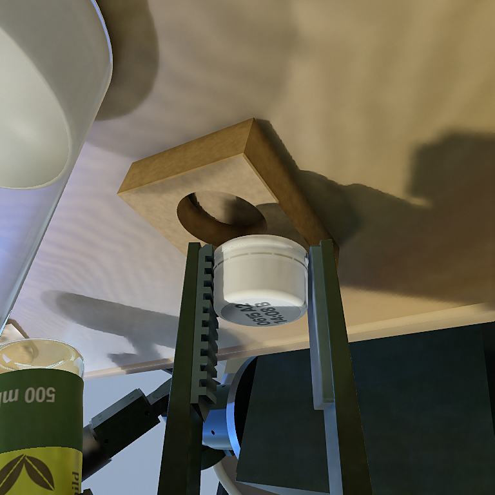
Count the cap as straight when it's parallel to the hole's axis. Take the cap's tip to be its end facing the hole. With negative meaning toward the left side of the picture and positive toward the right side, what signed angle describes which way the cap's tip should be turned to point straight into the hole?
+11°
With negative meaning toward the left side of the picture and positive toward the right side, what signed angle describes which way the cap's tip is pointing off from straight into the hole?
-11°
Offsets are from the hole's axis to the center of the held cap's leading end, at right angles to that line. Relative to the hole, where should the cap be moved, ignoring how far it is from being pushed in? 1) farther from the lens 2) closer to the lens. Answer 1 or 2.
1
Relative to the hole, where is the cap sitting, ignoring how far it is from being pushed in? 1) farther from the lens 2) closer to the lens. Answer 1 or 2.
2
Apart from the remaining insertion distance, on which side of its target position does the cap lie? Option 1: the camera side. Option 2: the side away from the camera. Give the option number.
1
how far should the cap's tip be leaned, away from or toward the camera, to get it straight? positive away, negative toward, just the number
+3°
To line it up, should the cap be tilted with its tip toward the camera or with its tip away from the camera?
Tilt it 3° with its tip away from the camera.
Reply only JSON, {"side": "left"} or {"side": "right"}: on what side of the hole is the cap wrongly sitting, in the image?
{"side": "right"}
